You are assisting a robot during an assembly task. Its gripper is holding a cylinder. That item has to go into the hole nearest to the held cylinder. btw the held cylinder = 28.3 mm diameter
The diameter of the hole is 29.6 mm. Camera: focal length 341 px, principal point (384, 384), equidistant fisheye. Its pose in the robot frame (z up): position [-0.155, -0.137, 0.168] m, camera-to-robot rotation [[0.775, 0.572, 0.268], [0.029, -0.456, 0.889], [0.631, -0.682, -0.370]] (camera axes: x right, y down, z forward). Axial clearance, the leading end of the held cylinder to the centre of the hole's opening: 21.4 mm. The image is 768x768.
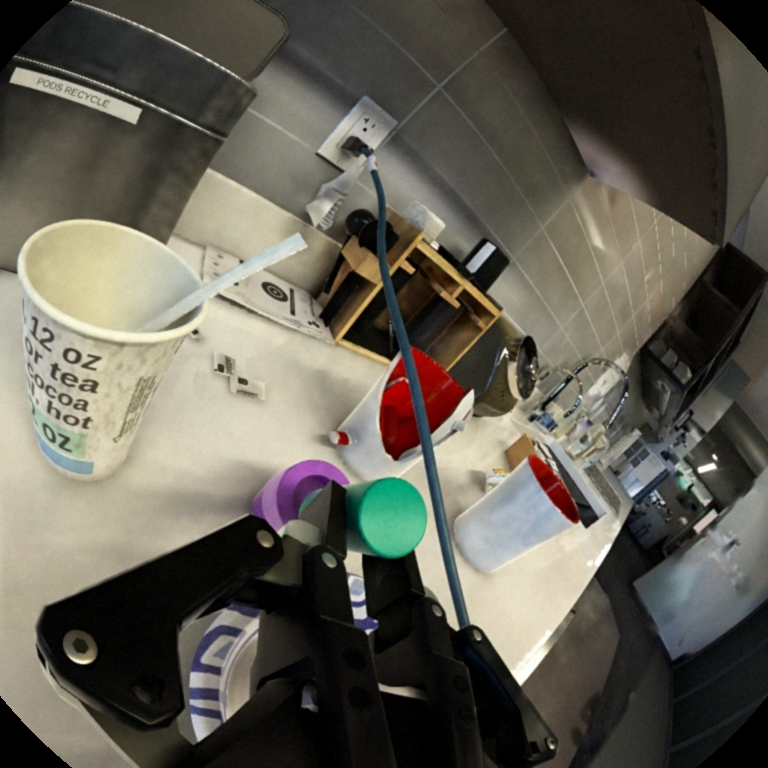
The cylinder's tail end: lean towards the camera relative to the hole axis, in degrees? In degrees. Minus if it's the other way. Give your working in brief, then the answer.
Leading end at (325, 517)
50 mm back along its center line: (379, 517)
If it were straight, that would be at (378, 514)
The difference has a component of 0.4 px away from the camera
At about 2.37 px/mm, that's 0.4 / 2.37 = 0.2 mm
Its tail end leans asin(0.2 / 50) = 0° that way
So: 0

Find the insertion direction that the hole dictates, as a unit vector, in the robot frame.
[0.00, 0.51, -0.86]

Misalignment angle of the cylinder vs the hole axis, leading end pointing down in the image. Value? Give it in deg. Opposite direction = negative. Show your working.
Leading end at (325, 517)
50 mm back along its center line: (379, 517)
If it were straight, that would be at (378, 514)
The difference has a component of 3.4 px down in the image
At about 2.7 px/mm, that's 3.4 / 2.7 = 1.3 mm
Its tail end leans asin(1.3 / 50) = 1° that way, so its leading end points up in the image
So: -1

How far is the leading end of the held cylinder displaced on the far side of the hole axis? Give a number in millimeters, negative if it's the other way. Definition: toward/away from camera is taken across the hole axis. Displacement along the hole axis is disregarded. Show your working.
Leading end at (325, 517), hole at (317, 500)
Gap along the axis ≈ 21.4 mm
Pushed straight in, it lands at (310, 517)
Its miss has a component of 8.2 px towards the camera
Scale that way ≈ 1.7 px/mm
Offset = 8.2 / 1.7 = 4.8 mm
So: -4.8

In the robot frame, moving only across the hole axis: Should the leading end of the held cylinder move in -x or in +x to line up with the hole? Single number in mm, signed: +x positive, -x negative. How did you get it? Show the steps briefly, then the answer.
Move down in the image ≈ -8.8 mm, along [0.54, -0.72, -0.43]
Move away from the camera ≈ 4.8 mm, along [0.84, 0.47, 0.28]
x: -8.8 × 0.54 + 4.8 × 0.84 = -0.7 mm
So: -0.7

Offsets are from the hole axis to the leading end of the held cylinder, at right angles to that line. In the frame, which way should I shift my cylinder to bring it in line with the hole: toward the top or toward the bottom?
top

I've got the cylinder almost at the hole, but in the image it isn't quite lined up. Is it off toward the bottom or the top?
bottom

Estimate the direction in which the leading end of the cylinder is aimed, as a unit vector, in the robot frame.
[-0.02, 0.53, -0.85]
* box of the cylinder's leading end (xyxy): [298, 488, 351, 545]
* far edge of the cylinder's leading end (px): (351, 514)
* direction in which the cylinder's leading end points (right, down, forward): [-0.53, 0.33, 0.78]
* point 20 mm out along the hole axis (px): (331, 498)
